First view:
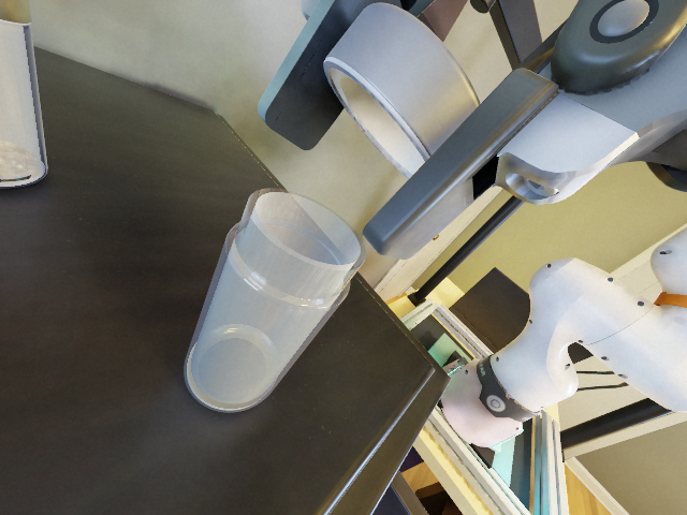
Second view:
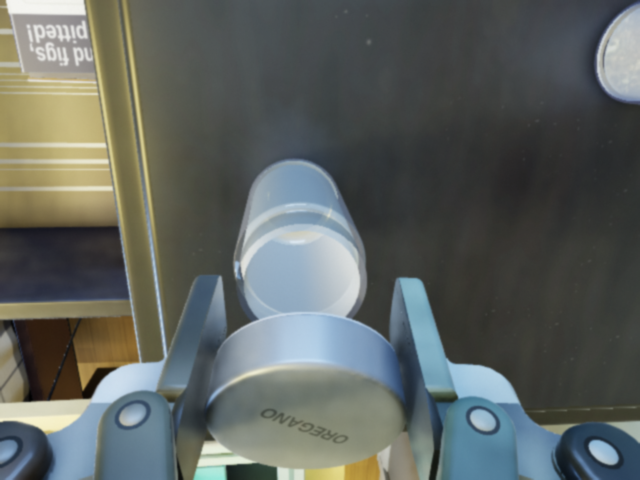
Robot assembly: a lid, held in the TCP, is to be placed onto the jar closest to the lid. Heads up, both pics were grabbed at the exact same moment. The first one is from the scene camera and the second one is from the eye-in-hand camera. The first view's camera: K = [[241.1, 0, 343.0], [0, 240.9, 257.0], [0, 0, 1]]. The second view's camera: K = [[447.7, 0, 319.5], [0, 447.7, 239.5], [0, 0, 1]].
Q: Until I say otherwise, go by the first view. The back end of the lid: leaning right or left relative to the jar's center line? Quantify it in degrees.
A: right, 14°

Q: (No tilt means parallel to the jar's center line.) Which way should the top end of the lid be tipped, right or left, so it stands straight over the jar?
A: It should be tipped left.

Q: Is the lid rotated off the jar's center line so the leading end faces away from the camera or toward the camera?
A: toward

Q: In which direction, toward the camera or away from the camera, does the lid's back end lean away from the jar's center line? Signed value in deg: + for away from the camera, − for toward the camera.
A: 13

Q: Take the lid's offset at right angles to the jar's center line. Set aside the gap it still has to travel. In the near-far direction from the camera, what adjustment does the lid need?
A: Move it nearer the camera.
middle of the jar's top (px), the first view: x=297, y=253
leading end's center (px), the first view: x=382, y=137
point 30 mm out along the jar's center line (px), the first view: x=341, y=174
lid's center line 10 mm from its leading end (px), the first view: x=410, y=107
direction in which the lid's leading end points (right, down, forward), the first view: [-0.70, 0.67, 0.25]
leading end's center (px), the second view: x=306, y=372
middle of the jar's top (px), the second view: x=300, y=268
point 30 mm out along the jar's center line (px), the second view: x=304, y=316
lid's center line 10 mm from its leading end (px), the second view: x=306, y=410
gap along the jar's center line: 43 mm
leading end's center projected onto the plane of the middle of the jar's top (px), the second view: x=300, y=289
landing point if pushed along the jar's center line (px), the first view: x=314, y=251
